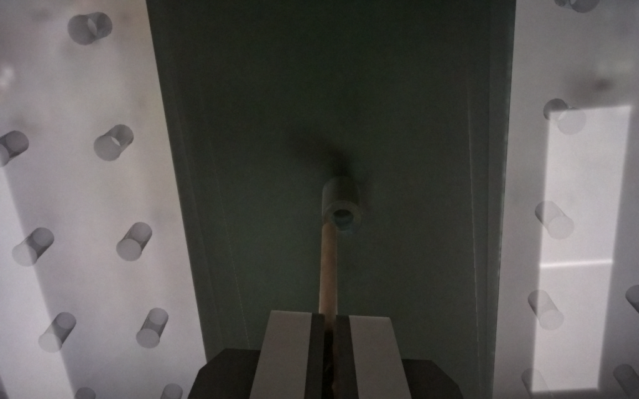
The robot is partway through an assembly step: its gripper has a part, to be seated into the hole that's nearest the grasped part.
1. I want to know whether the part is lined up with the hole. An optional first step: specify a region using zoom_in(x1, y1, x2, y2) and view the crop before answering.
zoom_in(220, 150, 420, 350)
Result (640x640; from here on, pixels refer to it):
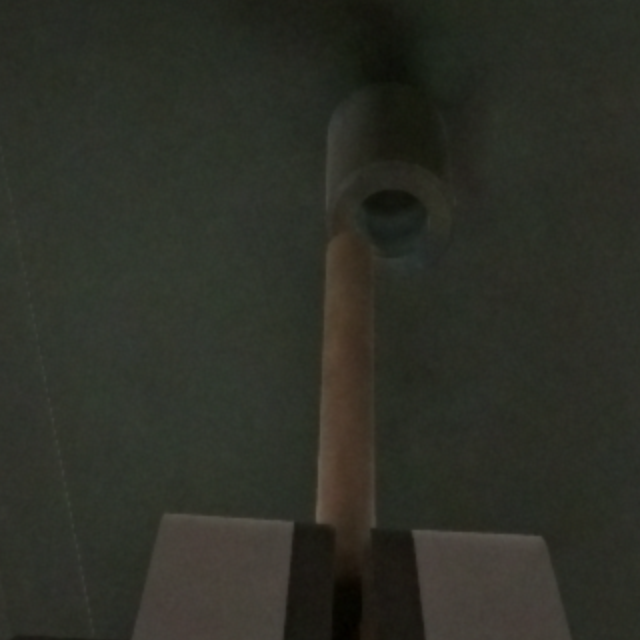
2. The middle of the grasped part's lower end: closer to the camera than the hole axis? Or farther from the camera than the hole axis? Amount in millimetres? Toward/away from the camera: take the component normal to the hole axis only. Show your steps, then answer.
Leading end at [350, 250], hole at [391, 223]
Gap along the axis ≈ 12.1 mm
Pushed straight in, it lands at [349, 162]
Its miss has a component of 62.5 px closer to the camera
Scale that way ≈ 15.28 px/mm
Offset = 62.5 / 15.28 = 4.1 mm
Answer: 4.1 mm closer
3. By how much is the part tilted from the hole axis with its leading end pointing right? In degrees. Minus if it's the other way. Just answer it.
1
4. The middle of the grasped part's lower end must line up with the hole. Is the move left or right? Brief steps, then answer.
Leading end at [350, 250], hole at [391, 223]
Gap along the axis ≈ 12.1 mm
Pushed straight in, it lands at [349, 162]
Its miss has a component of 40.0 px left
Scale that way ≈ 16.68 px/mm
Offset = 40.0 / 16.68 = 2.4 mm
Answer: right
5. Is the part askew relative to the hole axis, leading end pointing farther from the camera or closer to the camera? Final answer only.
closer
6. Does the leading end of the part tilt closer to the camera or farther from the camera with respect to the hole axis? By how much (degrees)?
5° closer
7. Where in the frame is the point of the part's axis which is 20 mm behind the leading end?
[346, 480]
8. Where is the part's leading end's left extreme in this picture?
[326, 250]
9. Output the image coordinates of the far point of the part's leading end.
[350, 269]
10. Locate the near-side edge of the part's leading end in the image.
[349, 229]
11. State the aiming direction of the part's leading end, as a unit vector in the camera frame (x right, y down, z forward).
[0.02, -0.47, 0.88]
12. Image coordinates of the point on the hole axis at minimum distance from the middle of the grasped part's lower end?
[396, 316]
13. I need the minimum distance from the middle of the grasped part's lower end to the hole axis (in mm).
4.7
